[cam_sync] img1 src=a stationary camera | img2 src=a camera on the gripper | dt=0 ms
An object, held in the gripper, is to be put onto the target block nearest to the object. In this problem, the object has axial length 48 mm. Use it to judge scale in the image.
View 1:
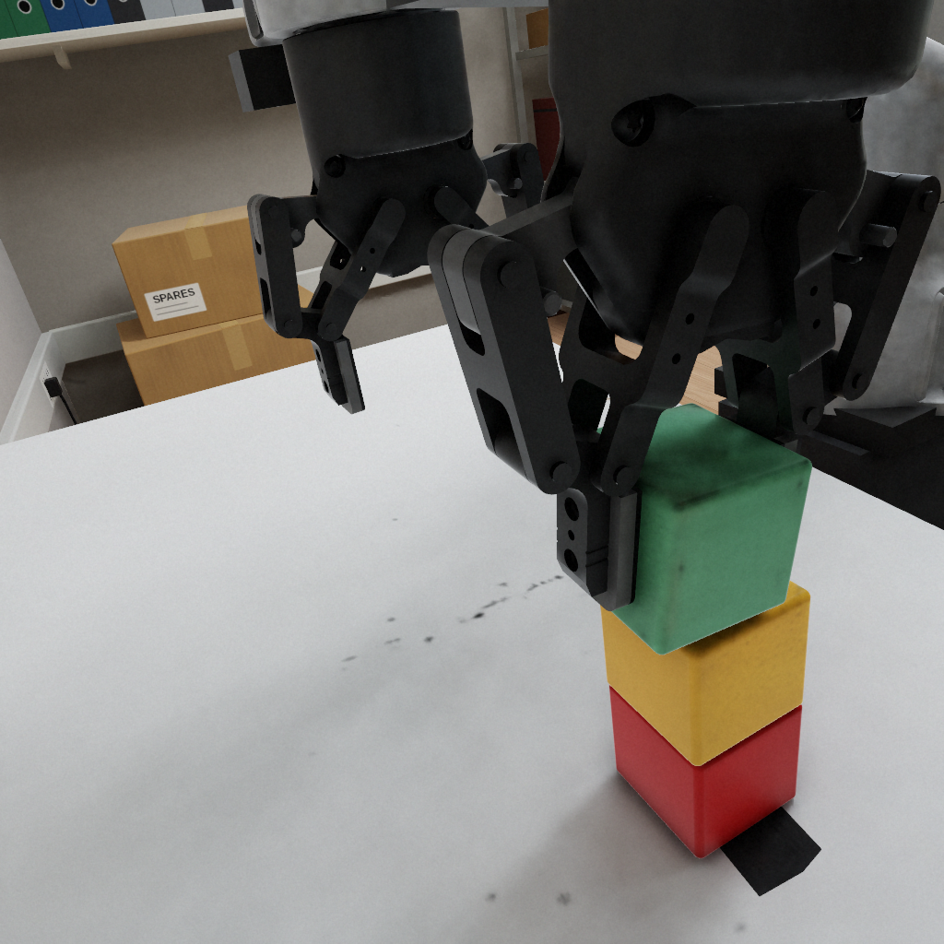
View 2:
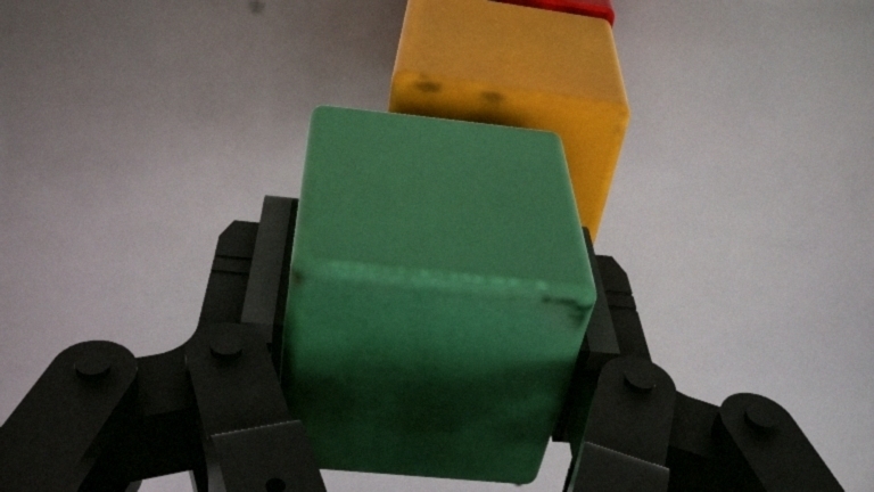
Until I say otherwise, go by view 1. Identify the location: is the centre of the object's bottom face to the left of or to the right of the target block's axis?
left
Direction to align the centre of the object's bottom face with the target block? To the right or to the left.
right
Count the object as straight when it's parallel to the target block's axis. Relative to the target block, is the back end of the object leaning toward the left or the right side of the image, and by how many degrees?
Toward the right side, 6 degrees
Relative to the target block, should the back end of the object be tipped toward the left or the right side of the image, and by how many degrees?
Toward the left side, 6 degrees
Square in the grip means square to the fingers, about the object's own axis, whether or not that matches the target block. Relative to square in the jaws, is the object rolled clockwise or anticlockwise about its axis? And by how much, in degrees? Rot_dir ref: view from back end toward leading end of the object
1° clockwise
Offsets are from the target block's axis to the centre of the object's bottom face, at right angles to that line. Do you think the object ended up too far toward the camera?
Yes
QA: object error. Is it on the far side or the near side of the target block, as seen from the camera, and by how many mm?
Near side, 11 mm
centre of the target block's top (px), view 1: x=699, y=583
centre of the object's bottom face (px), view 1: x=670, y=586
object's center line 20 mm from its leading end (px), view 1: x=675, y=531
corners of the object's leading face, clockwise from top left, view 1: x=562, y=570, x=678, y=529, x=787, y=605, x=659, y=660
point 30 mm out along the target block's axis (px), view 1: x=698, y=502
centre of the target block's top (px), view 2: x=492, y=195
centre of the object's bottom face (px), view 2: x=421, y=214
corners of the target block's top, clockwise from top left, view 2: x=393, y=75, x=632, y=112, x=578, y=301, x=368, y=269
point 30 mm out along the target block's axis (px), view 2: x=491, y=282
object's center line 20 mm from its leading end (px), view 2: x=422, y=279
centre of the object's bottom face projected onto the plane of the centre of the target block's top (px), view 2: x=423, y=196
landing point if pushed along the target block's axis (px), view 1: x=670, y=605
